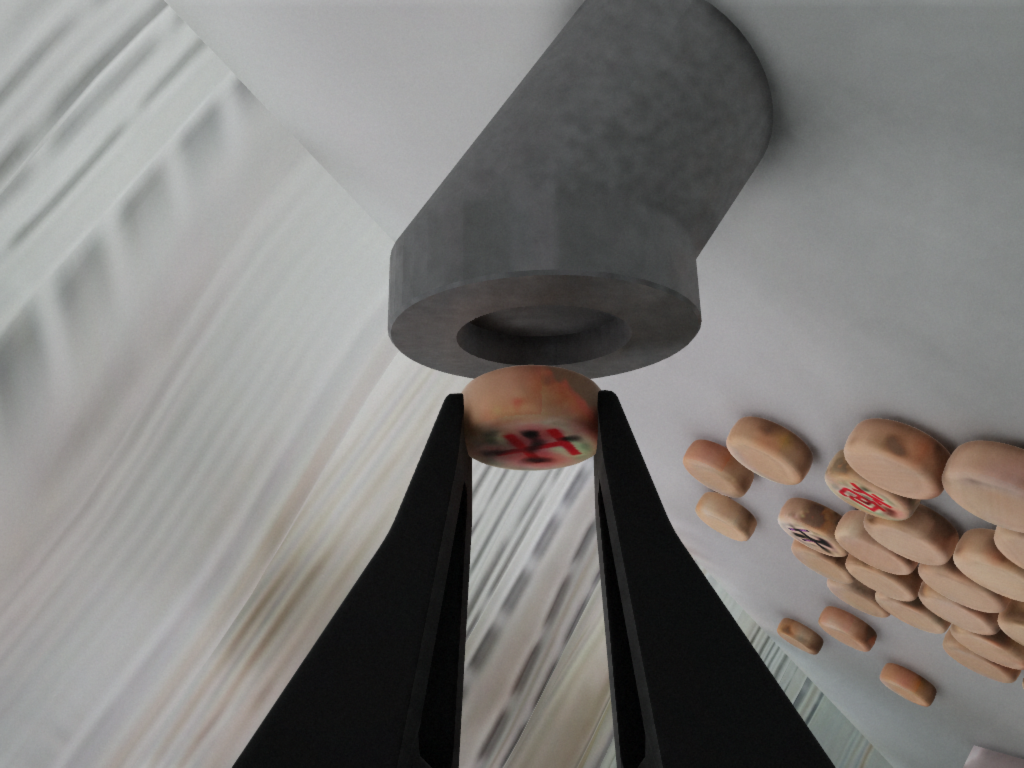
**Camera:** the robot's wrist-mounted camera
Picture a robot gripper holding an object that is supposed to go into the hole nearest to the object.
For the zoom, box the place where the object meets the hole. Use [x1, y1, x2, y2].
[320, 230, 700, 610]
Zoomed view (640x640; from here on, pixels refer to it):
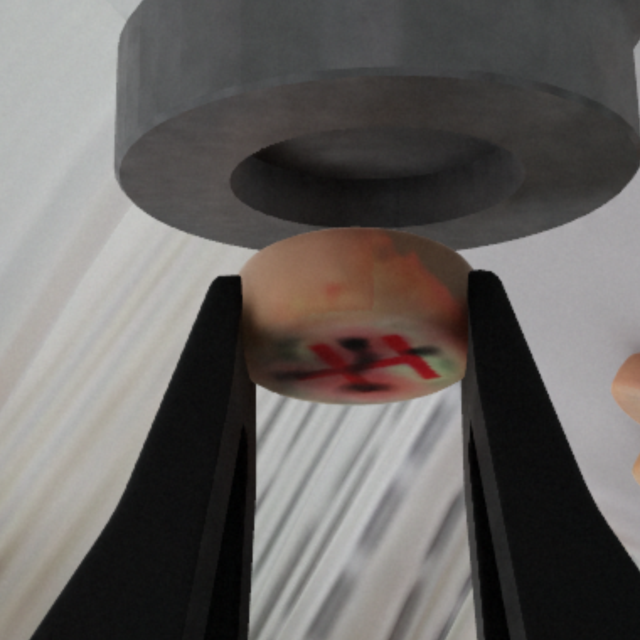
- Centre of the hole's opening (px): (376, 183)
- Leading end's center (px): (355, 278)
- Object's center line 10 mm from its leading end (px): (356, 363)
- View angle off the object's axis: 64°
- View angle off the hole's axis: 70°
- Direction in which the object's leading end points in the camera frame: [0.00, -0.89, 0.45]
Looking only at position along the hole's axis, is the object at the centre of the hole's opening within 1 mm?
No
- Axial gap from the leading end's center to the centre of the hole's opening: 8.6 mm
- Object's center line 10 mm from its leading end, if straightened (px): (357, 368)
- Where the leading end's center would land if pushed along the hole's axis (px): (353, 202)
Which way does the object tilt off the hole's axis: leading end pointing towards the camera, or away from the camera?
Away
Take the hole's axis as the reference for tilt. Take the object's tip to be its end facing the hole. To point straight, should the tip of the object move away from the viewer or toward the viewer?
toward
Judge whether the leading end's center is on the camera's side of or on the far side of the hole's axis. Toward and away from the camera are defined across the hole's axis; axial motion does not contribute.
Far side
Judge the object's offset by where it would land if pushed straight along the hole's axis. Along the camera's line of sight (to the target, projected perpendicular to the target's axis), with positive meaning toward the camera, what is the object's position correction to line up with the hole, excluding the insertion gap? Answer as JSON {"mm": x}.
{"mm": 6.1}
